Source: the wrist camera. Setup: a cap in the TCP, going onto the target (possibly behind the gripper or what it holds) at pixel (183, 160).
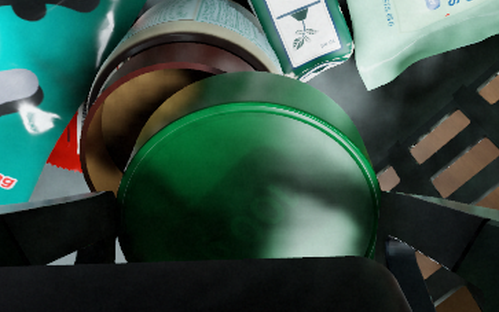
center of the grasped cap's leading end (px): [250, 184]
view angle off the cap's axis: 31 deg
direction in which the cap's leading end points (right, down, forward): [-0.01, -0.40, 0.92]
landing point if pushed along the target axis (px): [249, 174]

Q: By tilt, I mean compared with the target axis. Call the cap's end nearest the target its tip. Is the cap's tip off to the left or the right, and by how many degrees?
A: The right, 2°

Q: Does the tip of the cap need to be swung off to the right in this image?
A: No.

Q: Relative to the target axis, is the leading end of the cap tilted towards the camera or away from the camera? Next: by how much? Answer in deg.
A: 1 deg away

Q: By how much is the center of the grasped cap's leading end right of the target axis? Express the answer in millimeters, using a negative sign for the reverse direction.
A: +19.2

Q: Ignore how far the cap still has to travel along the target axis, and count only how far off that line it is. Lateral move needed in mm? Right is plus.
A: -19.2 mm

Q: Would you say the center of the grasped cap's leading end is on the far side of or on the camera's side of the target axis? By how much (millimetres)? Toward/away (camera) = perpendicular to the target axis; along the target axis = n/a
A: 3.3 mm to the far side

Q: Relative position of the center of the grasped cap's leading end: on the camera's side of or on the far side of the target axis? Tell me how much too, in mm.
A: 3.3 mm to the far side
